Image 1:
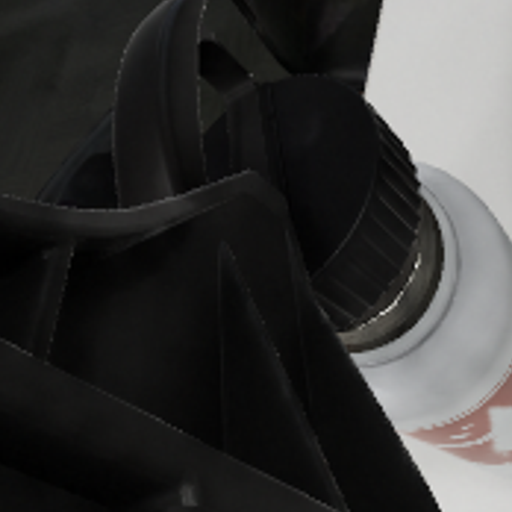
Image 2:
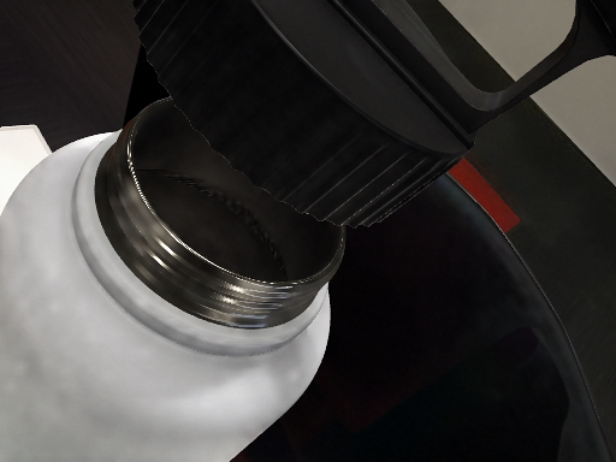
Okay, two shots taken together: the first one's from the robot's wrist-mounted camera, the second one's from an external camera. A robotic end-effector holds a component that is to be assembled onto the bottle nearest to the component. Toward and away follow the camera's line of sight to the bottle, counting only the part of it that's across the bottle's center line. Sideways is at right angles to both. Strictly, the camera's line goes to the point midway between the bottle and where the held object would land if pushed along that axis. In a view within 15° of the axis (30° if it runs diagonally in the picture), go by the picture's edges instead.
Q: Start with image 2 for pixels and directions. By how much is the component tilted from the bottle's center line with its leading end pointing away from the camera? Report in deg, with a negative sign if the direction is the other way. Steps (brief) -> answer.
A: If it were straight, the component would be seen about 59° from end-on
It's seen about 65° from end-on
Its rear end leans 65 - 59 = 6° farther from the camera, so its leading end points closer to the camera
Answer: -6
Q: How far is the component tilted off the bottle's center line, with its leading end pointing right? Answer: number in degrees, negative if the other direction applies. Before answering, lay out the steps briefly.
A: Leading end at (278,91)
20 mm back along its center line: (344,22)
If it were straight, that would be at (331,15)
The difference has a component of 14.1 px right
At about 5.32 px/mm, that's 14.1 / 5.32 = 2.7 mm
Its rear end leans asin(2.7 / 20) = 8° that way, so its leading end points left
Answer: -8
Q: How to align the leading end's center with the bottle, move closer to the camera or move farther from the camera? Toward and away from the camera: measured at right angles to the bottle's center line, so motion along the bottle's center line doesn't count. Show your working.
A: Image 2: leading end at (278,91), bottle at (244,183)
Image 1: leading end at (308,220), bottle at (332,240)
Let g be the gap along the axis, d the offset away from image 2's camera, and s the offset to the right in image 2
s ≈ -5.9 mm
In image 2 it looks 19.3 mm out along the axis: 0.79 g + 0.61 d + 0.01 s = 19.3
In image 1 it looks 0.1 mm across the axis (down is positive): 0.88 d - 0.48 s = 0.1
Solving: g = 26.9 mm, d = -3.1 mm
Answer: Farther
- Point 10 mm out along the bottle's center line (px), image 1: (318,229)
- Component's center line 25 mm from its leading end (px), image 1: (255,178)
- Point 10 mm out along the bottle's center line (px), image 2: (265,154)
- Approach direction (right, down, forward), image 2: [-0.53, 0.59, 0.61]
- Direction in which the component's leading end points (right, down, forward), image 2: [-0.65, 0.56, 0.52]
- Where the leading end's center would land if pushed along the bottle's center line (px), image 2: (218,174)
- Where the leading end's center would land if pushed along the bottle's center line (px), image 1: (347,253)
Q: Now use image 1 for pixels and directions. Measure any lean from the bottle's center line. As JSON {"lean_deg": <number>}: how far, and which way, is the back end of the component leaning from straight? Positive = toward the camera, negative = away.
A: {"lean_deg": -9}
